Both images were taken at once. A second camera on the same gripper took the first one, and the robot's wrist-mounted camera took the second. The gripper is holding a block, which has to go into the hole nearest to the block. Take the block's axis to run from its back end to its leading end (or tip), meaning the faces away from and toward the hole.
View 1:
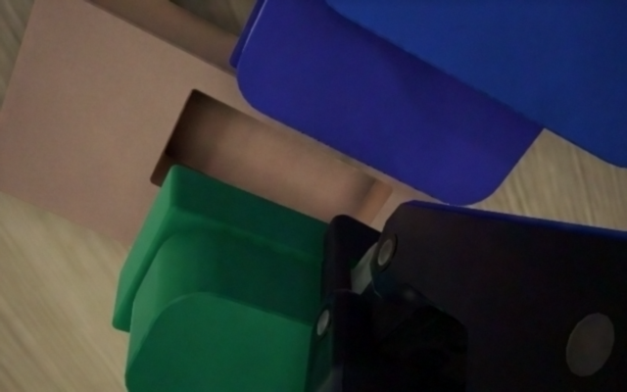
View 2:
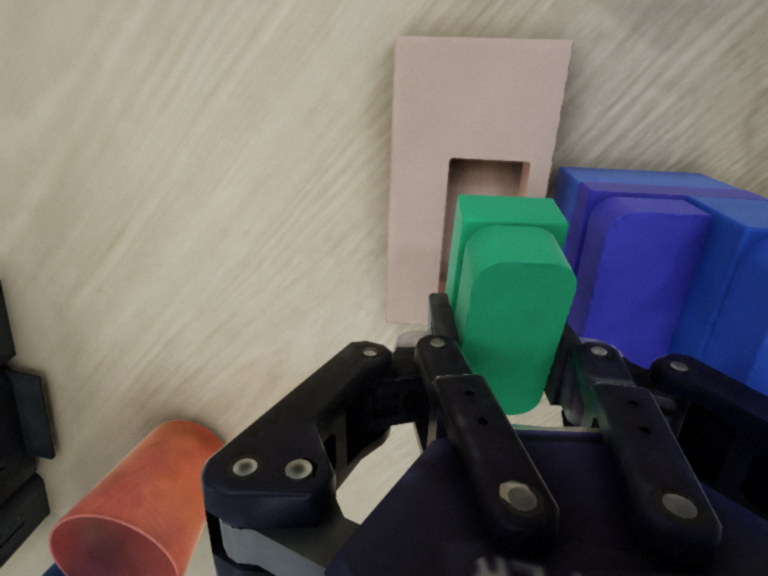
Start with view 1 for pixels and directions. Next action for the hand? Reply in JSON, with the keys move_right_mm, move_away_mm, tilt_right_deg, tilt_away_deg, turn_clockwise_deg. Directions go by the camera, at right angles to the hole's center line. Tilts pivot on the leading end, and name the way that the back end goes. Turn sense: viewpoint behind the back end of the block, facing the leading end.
{"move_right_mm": -3.2, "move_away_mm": 0.5, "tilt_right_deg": -11, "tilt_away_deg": 1, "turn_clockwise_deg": -1}
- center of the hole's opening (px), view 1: (271, 185)
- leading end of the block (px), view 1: (271, 265)
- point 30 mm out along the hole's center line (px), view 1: (262, 242)
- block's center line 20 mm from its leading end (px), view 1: (282, 321)
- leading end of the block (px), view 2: (490, 276)
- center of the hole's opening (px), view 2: (480, 234)
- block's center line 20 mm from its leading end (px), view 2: (499, 309)
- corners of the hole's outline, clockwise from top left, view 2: (449, 157), (531, 161), (508, 302), (437, 296)
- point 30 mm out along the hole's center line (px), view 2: (485, 258)
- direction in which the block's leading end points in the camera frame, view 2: [0.05, -0.57, 0.82]
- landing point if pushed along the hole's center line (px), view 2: (483, 240)
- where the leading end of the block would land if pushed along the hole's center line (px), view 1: (282, 185)

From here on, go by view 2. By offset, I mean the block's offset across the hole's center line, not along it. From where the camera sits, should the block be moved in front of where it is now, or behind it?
in front

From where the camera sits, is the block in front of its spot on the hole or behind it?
behind
